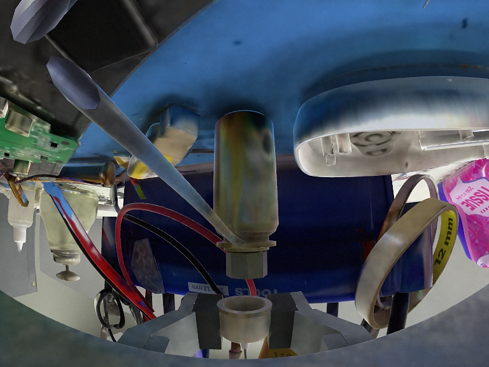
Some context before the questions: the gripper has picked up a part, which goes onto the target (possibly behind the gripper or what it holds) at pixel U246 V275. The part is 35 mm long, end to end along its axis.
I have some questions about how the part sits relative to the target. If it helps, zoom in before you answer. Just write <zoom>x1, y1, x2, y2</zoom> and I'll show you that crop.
<zoom>200, 227, 340, 367</zoom>
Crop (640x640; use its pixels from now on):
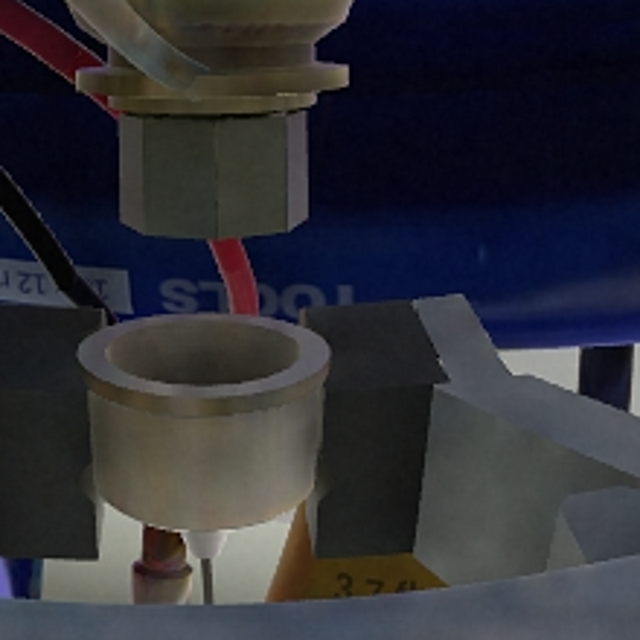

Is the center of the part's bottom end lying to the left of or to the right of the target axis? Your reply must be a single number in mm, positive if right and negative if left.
-1.0

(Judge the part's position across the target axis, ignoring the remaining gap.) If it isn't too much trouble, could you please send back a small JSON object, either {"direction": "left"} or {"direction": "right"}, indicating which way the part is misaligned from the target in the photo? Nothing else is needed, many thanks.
{"direction": "left"}

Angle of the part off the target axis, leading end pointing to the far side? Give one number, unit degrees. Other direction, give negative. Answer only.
-1.9

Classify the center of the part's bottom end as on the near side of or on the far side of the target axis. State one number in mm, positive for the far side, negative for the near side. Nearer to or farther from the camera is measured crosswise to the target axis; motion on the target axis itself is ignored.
3.0

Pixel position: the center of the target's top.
(214, 220)

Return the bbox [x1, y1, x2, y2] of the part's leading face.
[77, 313, 330, 397]

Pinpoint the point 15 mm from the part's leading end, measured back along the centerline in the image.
(204, 510)

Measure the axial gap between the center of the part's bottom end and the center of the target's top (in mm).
11.3

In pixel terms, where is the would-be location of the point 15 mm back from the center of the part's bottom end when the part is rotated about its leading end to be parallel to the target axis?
(206, 513)

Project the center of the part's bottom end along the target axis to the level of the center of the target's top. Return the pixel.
(201, 213)
